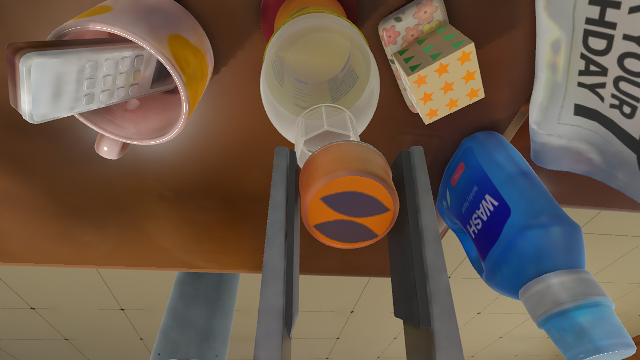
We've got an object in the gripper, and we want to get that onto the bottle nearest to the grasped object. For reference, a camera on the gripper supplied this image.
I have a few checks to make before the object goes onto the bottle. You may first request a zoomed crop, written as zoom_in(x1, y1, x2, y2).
zoom_in(260, 100, 430, 270)
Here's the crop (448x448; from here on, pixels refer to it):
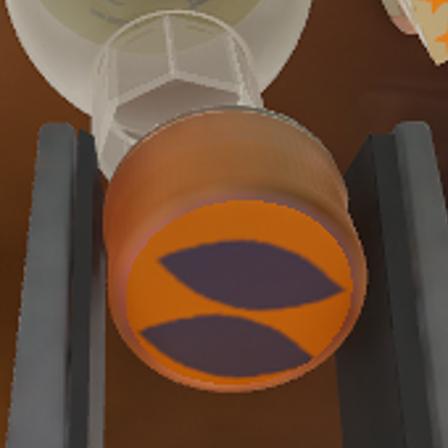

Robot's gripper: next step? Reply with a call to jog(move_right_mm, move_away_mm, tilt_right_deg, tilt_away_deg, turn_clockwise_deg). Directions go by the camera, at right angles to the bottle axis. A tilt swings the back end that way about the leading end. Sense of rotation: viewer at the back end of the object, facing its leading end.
jog(-4.6, -0.2, 1, 13, 0)
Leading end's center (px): (223, 215)
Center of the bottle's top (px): (181, 147)
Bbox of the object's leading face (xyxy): [103, 103, 343, 311]
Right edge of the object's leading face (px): (344, 197)
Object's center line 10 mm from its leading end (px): (230, 254)
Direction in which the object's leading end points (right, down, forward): [-0.01, -0.50, 0.87]
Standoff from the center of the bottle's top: 16.6 mm
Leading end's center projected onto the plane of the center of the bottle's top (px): (211, 143)
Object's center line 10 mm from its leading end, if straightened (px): (233, 267)
